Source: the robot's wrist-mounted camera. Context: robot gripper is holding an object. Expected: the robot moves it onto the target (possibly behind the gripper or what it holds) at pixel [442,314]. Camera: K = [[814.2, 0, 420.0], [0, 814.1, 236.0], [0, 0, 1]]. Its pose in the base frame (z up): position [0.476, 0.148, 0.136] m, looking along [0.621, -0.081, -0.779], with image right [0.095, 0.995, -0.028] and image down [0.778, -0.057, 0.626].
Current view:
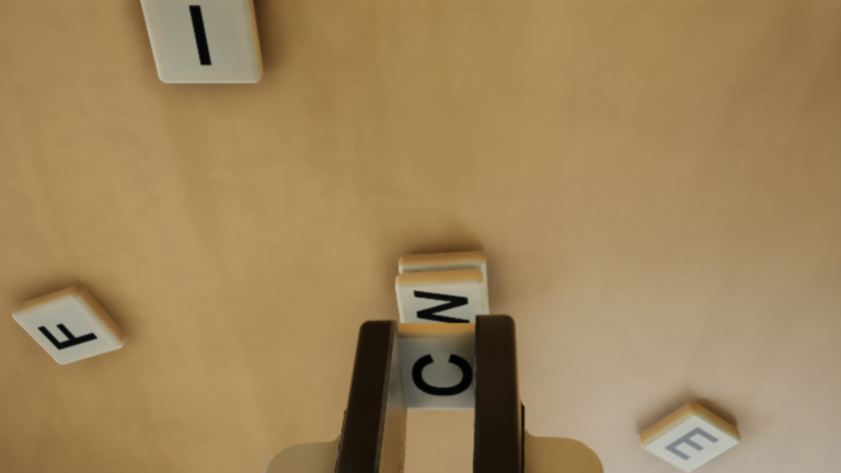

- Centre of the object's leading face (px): (442, 360)
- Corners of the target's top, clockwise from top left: (393, 284), (483, 279), (487, 342), (403, 346)
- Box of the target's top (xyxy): [393, 279, 487, 346]
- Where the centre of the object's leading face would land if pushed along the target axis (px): (443, 299)
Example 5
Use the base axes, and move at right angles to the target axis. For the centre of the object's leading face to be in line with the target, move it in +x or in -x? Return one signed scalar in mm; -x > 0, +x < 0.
-4.5
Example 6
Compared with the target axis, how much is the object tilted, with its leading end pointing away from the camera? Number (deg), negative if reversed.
+11
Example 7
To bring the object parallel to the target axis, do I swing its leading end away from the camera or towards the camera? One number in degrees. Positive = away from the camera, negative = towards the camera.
-11
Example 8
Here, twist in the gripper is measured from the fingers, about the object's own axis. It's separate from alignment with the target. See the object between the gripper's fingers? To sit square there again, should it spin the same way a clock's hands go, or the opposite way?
It should spin the opposite way to a clock's hands, by 2°.
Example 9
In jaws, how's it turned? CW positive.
+2°
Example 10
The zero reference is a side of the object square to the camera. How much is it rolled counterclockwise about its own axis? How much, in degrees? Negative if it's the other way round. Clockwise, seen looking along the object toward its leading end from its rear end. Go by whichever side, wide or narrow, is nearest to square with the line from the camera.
+5
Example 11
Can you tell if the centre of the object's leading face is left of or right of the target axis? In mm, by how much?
Right, 0.2 mm
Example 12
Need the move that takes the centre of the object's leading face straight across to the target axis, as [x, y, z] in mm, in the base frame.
[4.5, -0.6, 0.0]
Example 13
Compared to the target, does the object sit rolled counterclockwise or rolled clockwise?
Clockwise
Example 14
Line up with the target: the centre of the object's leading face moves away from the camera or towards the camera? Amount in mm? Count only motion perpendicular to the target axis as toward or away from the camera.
Away, 4.6 mm
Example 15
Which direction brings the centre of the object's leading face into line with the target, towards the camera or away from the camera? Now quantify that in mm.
Away, 4.6 mm
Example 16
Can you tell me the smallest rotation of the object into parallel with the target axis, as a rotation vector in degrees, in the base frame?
[-1, 11, 0]
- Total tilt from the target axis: 11°
